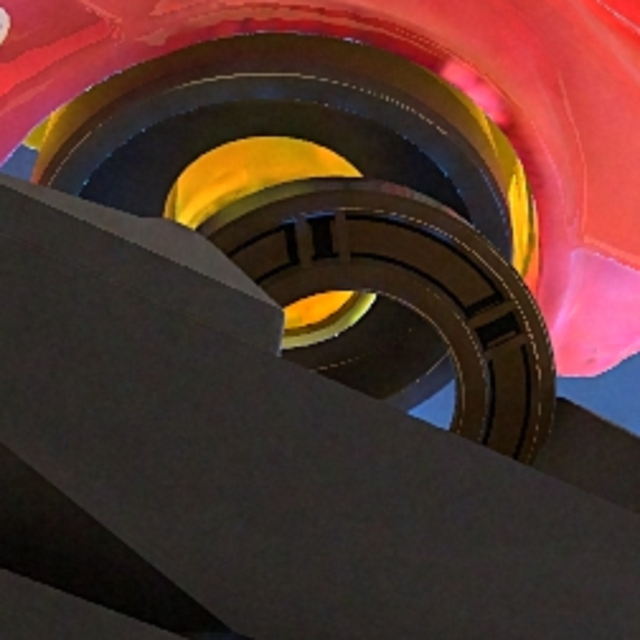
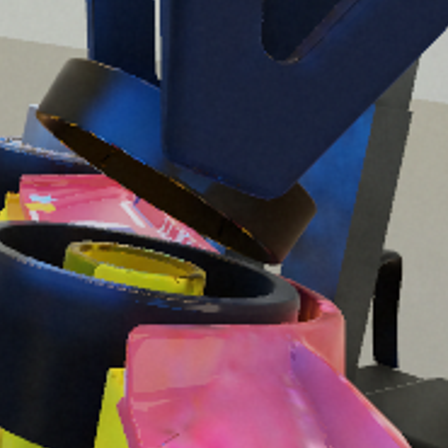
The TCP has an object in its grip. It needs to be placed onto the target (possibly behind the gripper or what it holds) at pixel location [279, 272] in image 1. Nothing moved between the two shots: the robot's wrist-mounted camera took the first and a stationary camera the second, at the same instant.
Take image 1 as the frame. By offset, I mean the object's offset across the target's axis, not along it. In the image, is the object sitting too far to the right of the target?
Yes
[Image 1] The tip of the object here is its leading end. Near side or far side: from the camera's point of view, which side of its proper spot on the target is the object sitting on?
Far side
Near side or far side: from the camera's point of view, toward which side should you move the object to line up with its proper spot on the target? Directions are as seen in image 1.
Near side
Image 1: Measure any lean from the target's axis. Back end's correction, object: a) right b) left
b
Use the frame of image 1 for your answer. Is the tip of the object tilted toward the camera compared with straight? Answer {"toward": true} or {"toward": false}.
{"toward": false}
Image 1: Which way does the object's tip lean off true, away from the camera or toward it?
Away
